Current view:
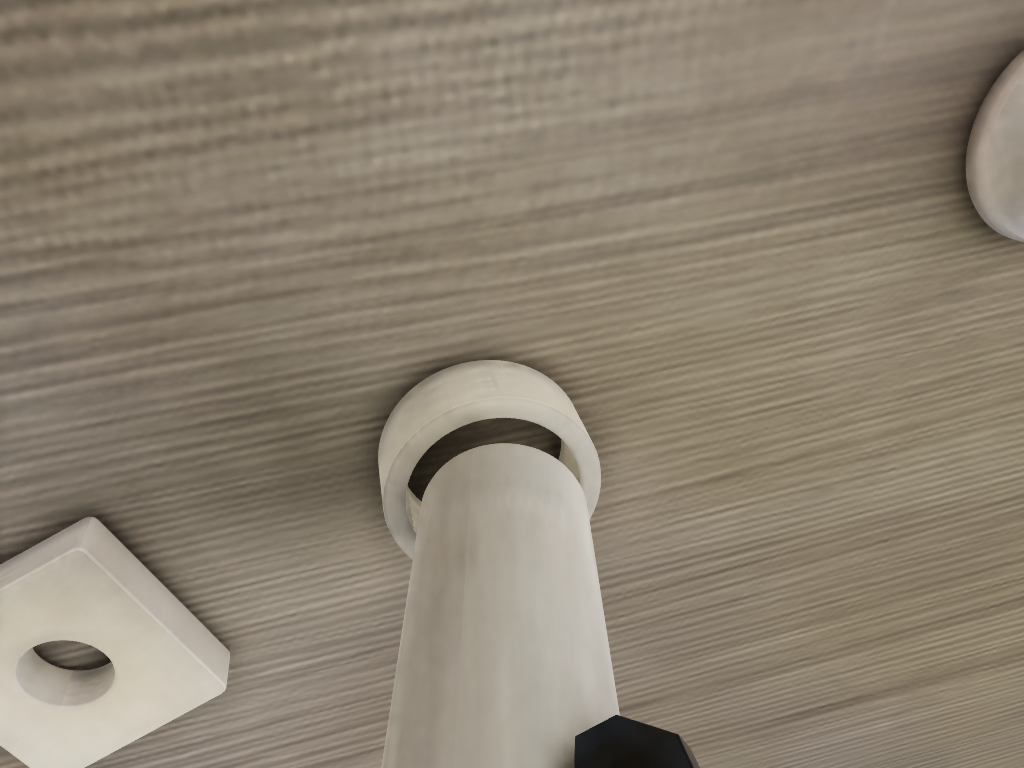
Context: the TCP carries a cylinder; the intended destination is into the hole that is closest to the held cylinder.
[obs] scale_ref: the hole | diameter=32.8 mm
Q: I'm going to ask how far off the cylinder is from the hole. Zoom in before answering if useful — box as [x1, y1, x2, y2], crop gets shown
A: [260, 138, 890, 768]
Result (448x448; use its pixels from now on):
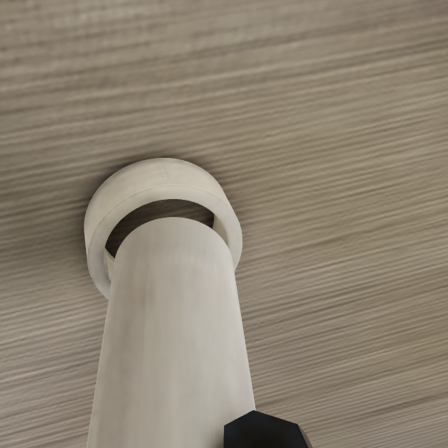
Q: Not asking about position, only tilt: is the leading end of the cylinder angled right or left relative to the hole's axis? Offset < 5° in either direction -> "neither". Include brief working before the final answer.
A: Leading end at (173,266)
50 mm back along its center line: (174,429)
If it were straight, that would be at (224,432)
The difference has a component of 46.8 px left
At about 5.67 px/mm, that's 46.8 / 5.67 = 8.3 mm
Its rear end leans asin(8.3 / 50) = 10° that way, so its leading end points right
Answer: Right
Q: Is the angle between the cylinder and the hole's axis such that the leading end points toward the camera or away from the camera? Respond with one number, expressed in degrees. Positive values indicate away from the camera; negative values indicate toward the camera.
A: 5
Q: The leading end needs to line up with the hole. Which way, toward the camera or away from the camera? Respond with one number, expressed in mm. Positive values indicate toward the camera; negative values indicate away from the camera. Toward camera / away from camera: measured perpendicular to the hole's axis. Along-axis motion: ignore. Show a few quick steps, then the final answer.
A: Leading end at (173,266), hole at (166,254)
Gap along the axis ≈ 7.4 mm
Pushed straight in, it lands at (168,249)
Its miss has a component of 4.3 px toward the camera
Scale that way ≈ 3.11 px/mm
Offset = 4.3 / 3.11 = 1.4 mm
Answer: -1.4
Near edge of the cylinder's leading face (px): (159,216)
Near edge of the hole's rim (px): (151,202)
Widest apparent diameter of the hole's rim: 126 px
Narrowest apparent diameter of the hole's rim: 102 px
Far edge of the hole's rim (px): (181,301)
